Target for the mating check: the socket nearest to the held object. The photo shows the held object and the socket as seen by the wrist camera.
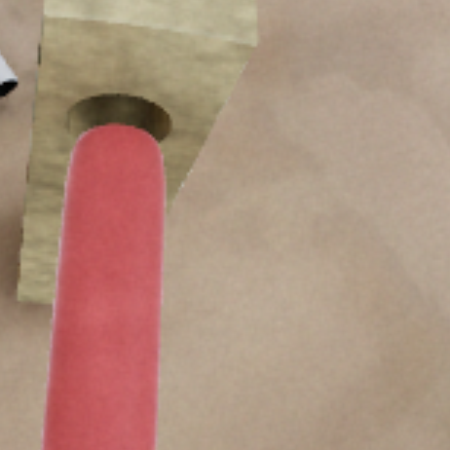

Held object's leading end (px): [118, 146]
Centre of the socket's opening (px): [117, 123]
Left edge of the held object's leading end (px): [73, 144]
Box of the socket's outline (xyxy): [63, 93, 172, 150]
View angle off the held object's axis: 54 degrees
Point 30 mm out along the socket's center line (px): [109, 304]
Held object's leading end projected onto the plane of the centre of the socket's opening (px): [119, 103]

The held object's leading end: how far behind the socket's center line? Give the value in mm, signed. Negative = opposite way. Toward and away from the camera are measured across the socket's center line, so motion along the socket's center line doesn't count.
-5.5

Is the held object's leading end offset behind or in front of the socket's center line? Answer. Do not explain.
In front

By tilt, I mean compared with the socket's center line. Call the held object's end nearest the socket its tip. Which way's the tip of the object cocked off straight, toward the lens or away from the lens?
Away

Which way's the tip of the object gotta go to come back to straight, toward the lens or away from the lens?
Toward
